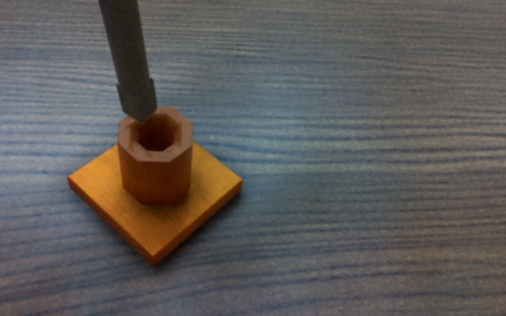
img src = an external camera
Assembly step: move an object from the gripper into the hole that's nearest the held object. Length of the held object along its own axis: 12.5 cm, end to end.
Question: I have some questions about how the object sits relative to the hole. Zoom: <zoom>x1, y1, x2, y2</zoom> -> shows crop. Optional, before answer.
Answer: <zoom>20, 10, 210, 200</zoom>
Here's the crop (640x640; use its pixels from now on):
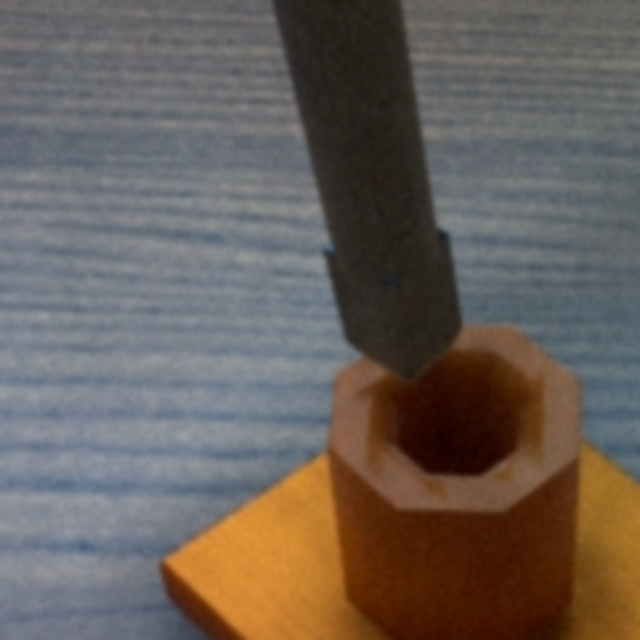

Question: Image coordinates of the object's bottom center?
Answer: (408, 351)

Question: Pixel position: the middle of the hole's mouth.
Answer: (457, 412)

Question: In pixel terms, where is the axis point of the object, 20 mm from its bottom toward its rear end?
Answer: (379, 207)

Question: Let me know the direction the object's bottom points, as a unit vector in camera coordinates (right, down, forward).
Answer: [-0.07, 0.54, 0.84]

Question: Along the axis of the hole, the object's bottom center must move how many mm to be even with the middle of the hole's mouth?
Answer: 16 mm

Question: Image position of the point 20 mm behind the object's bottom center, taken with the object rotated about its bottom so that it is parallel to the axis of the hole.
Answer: (397, 194)

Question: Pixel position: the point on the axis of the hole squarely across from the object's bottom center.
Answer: (454, 308)

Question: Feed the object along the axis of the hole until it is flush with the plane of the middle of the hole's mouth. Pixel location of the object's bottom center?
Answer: (415, 455)

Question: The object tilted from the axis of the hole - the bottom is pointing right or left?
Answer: Right

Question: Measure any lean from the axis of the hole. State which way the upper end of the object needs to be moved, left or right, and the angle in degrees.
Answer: Right, 4 degrees

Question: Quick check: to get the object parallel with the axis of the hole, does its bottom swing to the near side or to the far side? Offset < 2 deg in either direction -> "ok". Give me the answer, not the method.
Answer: Near side

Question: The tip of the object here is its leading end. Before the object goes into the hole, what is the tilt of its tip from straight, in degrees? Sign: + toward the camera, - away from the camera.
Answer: -4°

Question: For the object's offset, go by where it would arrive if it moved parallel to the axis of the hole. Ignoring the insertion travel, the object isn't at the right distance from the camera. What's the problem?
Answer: It's too close to the camera.
